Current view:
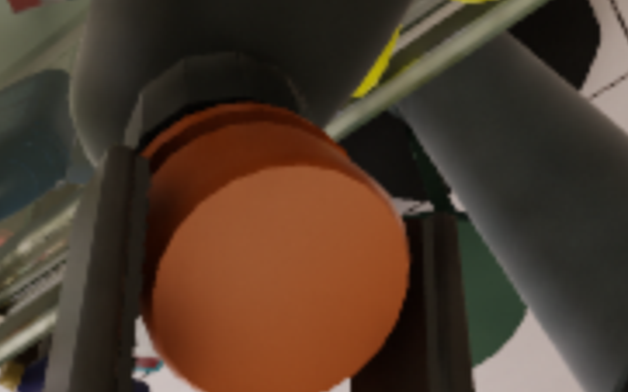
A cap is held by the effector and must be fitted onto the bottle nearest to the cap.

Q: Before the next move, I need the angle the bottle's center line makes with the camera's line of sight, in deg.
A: 27.7
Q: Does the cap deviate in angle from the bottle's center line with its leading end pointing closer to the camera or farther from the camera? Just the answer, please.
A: Farther
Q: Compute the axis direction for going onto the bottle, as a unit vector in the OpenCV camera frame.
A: [-0.05, -0.54, 0.84]
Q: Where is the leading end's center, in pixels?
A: (238, 228)
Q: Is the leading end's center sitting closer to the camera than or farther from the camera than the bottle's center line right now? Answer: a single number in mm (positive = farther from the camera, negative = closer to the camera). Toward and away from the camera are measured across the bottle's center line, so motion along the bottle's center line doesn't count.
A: 3.4
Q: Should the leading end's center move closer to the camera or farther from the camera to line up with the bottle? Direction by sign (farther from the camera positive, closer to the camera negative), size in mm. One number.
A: -3.4
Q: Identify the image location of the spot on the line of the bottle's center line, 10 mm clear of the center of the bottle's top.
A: (231, 225)
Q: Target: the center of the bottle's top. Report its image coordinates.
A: (227, 199)
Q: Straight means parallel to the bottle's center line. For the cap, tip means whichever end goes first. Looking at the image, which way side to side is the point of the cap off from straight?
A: Left
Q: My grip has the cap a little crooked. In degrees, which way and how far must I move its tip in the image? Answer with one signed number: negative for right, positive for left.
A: -10.9°
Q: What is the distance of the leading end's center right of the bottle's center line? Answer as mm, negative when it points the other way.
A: 1.1
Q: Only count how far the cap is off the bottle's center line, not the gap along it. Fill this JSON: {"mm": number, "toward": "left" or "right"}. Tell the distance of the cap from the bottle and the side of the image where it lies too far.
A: {"mm": 1.1, "toward": "right"}
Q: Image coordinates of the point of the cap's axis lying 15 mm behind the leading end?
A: (260, 260)
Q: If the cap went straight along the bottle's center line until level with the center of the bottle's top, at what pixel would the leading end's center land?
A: (235, 214)
